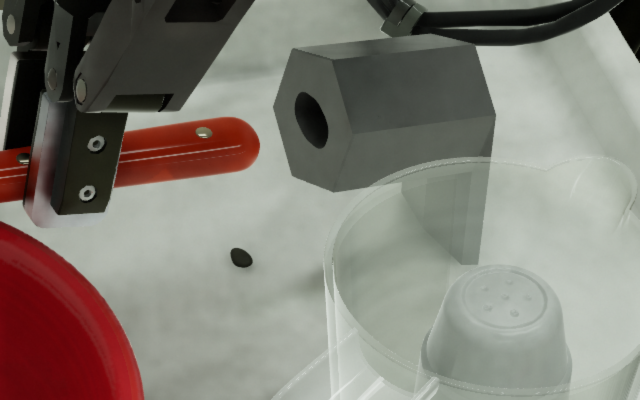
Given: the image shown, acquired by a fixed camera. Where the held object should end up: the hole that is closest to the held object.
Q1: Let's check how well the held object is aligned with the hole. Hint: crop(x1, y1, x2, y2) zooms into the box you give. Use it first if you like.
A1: crop(60, 20, 380, 340)
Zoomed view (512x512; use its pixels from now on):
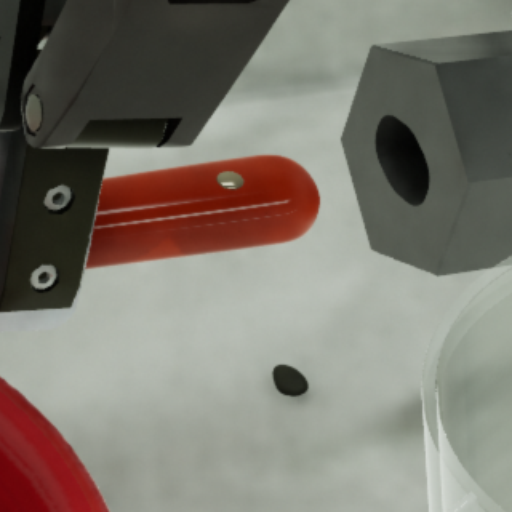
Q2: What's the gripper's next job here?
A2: Tilt the held object's tail end 7° closer to the camera, pivoting on its leading end. Move the held object 3.6 mm up in the image and 0.8 mm farther from the camera. Then push it straight in.
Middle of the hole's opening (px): (402, 160)
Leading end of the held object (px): (315, 192)
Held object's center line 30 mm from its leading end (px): (150, 216)
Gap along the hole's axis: 18.4 mm
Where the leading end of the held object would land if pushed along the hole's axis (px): (407, 180)
